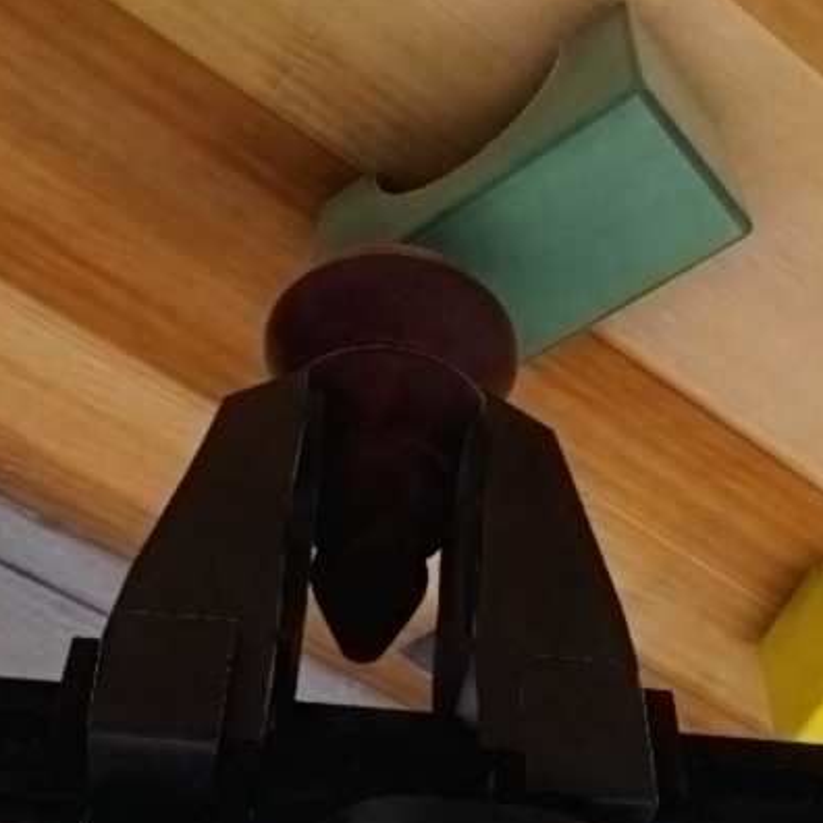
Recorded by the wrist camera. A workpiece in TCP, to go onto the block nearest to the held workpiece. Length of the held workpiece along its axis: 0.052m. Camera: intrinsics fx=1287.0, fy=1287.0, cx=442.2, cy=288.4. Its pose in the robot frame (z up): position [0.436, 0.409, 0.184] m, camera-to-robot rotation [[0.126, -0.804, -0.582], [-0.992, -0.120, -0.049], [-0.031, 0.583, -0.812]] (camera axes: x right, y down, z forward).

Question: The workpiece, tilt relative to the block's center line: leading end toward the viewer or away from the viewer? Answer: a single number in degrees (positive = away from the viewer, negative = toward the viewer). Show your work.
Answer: Leading end at x=394, y=321
50 mm back along its center line: x=362, y=642
If it were straight, that would be at x=366, y=607
The difference has a component of 37.8 px away from the viewer
At about 6.16 px/mm, that's 37.8 / 6.16 = 6.1 mm
Its rear end leans asin(6.1 / 50) = 7° that way, so its leading end points toward the viewer
=> -7
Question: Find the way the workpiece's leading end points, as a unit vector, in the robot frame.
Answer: [0.12, 0.00, -0.99]
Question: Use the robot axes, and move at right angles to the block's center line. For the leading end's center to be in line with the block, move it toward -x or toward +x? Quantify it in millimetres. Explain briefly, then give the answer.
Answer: Move to the right ≈ 17.6 mm, along [0.11, -0.99, 0.00]
Move away from the viewer ≈ -0.4 mm, along [-0.99, -0.11, 0.00]
x: 17.6 × 0.11 + -0.4 × -0.99 = 2.3 mm
=> +x, 2.3 mm
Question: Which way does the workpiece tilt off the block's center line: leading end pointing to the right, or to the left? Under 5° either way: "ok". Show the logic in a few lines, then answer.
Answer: Leading end at x=394, y=321
50 mm back along its center line: x=362, y=642
If it were straight, that would be at x=366, y=607
The difference has a component of 4.5 px to the left
At about 9.33 px/mm, that's 4.5 / 9.33 = 0.5 mm
Its rear end leans asin(0.5 / 50) = 1° that way, so its leading end points to the right
=> ok
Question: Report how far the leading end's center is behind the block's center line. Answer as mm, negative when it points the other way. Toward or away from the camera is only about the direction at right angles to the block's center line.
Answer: 0.4
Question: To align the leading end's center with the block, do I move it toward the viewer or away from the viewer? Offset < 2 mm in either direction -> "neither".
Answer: neither
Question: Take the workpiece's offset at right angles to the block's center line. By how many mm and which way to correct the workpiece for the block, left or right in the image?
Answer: 17.6 mm right
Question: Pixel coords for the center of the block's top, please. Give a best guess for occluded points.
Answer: x=521, y=271
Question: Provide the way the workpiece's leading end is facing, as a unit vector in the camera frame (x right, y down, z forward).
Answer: [0.04, -0.68, 0.73]
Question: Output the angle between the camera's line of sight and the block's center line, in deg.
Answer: 35°
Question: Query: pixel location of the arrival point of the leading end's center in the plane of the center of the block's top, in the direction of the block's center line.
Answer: x=400, y=269
